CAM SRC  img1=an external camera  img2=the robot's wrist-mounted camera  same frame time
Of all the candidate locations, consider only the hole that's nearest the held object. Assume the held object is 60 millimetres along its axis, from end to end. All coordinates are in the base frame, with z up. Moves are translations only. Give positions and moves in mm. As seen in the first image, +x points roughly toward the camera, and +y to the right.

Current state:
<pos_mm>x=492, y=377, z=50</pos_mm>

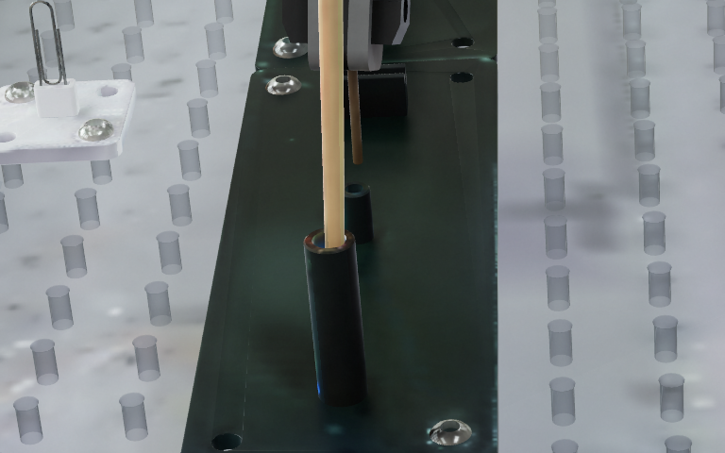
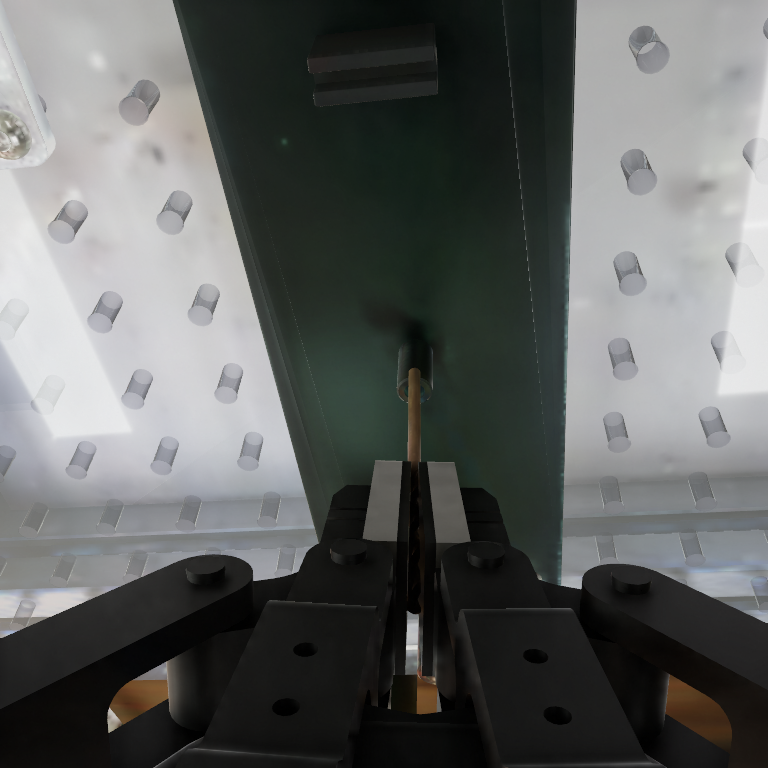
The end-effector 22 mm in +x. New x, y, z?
x=514, y=377, z=50
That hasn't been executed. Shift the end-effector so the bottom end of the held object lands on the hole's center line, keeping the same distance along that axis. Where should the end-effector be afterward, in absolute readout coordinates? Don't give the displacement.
x=500, y=375, z=50
